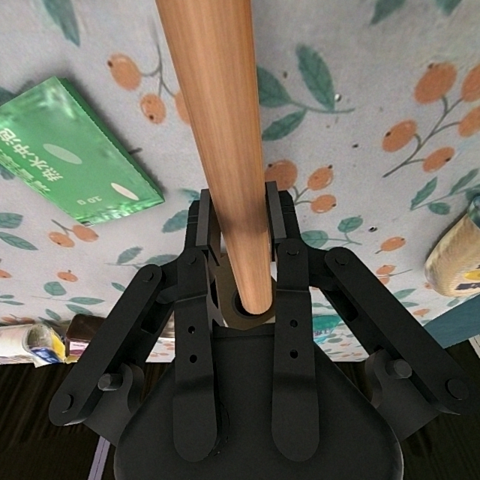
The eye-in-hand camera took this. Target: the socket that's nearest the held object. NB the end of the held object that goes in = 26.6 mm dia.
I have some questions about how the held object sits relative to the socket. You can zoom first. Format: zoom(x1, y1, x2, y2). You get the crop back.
zoom(220, 230, 330, 340)
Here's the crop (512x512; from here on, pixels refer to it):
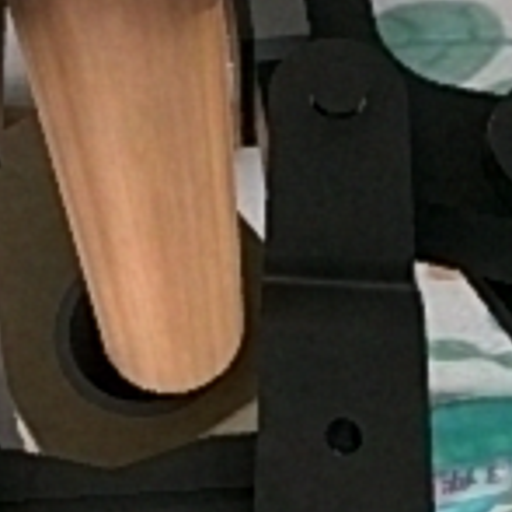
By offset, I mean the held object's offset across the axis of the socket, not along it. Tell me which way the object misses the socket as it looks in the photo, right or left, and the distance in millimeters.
Right, 5.3 millimeters
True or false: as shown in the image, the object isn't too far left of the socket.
True
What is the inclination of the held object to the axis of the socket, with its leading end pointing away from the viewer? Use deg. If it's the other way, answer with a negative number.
-2
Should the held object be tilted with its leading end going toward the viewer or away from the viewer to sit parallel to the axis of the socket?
Away
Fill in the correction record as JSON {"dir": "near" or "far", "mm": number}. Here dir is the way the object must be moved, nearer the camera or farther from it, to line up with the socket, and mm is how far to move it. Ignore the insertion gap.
{"dir": "far", "mm": 2.3}
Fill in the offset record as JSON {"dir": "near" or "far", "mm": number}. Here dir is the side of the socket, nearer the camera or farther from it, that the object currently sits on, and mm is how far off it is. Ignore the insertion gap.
{"dir": "near", "mm": 2.3}
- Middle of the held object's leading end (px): (172, 326)
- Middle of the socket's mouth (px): (143, 327)
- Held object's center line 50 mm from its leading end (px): (145, 171)
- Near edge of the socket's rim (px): (158, 401)
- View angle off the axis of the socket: 26°
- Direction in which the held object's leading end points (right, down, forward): [0.14, 0.66, 0.74]
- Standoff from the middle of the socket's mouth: 2.8 mm
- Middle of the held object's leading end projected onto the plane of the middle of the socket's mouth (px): (173, 332)
